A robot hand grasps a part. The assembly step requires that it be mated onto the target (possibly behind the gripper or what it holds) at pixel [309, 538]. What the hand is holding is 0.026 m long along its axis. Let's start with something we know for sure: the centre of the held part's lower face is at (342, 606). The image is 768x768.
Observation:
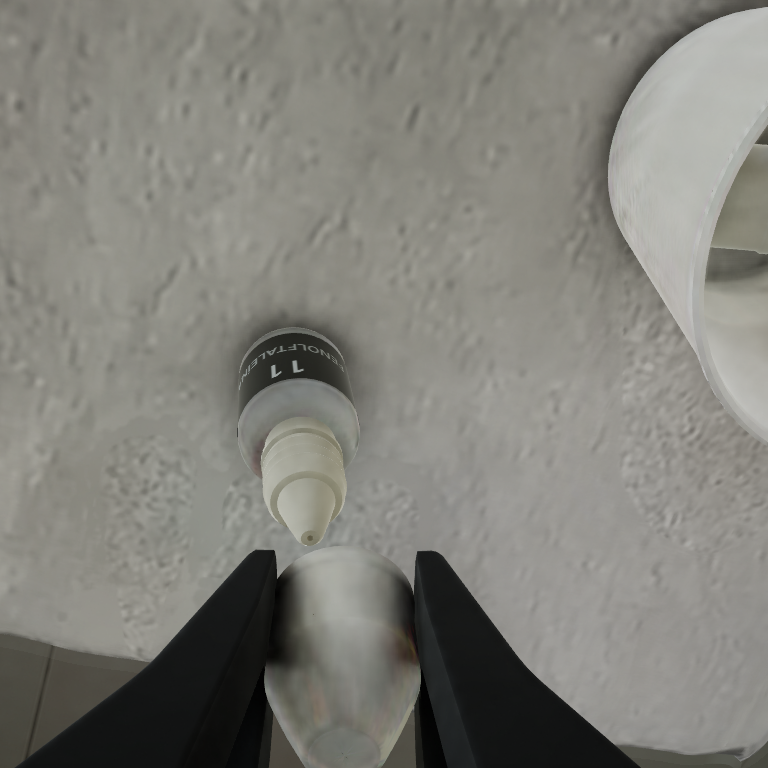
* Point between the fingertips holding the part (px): (345, 586)
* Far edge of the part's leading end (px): (345, 663)
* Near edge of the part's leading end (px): (338, 544)
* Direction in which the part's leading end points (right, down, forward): [-0.05, -0.38, 0.92]
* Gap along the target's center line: 15.3 mm
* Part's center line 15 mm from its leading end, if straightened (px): (350, 692)
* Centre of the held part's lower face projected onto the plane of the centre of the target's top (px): (335, 536)
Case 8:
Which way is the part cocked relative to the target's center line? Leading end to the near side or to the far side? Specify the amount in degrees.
4.4° to the far side
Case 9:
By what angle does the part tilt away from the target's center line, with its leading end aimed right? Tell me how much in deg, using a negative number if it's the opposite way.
3.0
